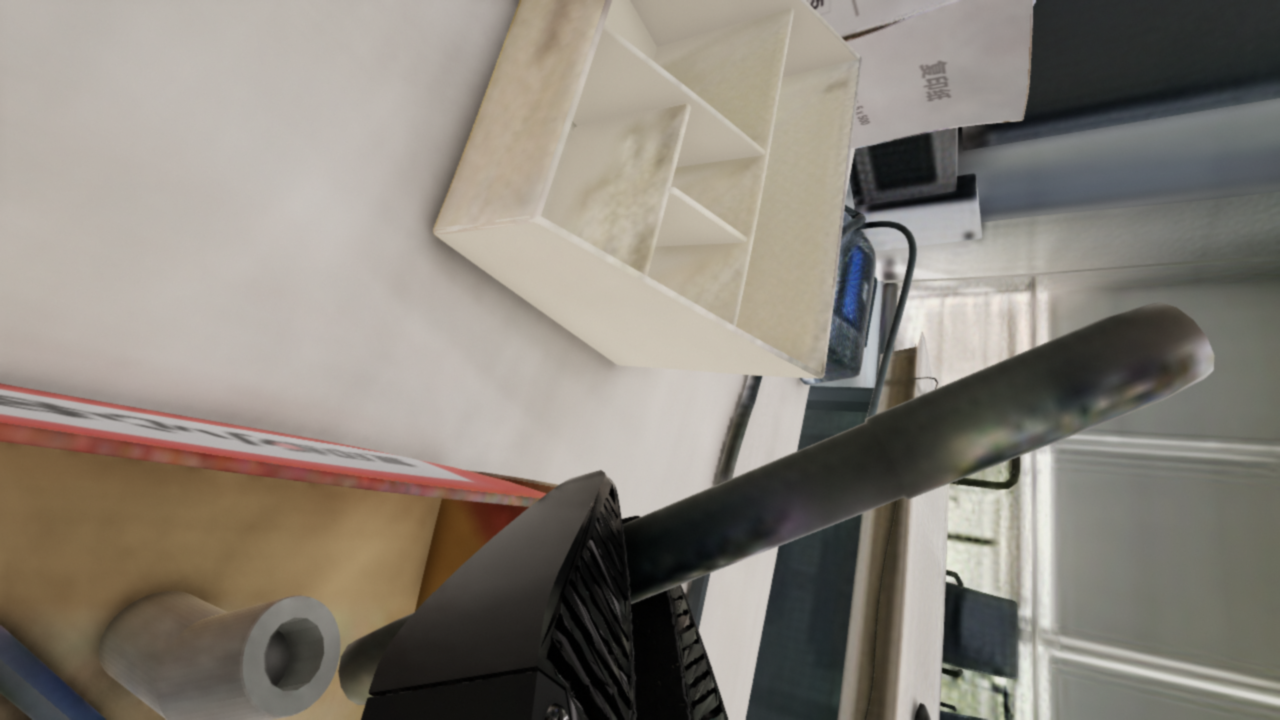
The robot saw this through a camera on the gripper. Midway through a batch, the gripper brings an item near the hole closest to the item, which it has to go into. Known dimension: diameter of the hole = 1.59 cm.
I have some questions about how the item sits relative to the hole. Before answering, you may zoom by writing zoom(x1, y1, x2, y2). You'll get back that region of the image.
zoom(190, 510, 400, 720)
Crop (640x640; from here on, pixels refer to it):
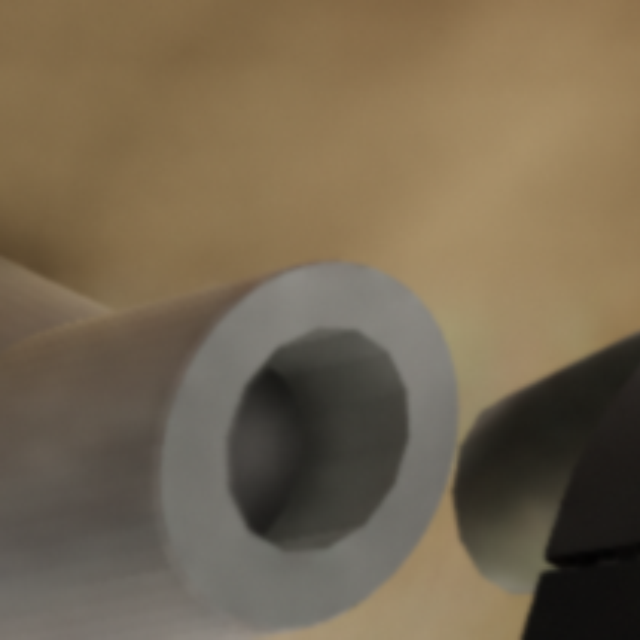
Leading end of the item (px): (509,497)
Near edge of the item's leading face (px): (435,514)
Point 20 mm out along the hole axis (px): (518,394)
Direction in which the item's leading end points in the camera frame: [-0.89, 0.42, 0.18]
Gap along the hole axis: 19.6 mm
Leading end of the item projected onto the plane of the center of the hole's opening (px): (313,535)
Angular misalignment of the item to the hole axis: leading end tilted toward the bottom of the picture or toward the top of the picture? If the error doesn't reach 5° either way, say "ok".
Down
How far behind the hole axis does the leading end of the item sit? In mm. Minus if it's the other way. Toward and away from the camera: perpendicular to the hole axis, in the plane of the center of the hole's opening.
-0.5
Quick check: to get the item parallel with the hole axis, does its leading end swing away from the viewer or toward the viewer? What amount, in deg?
3° away
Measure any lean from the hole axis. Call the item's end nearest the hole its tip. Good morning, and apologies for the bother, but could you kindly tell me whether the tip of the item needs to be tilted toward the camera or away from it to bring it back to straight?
Away
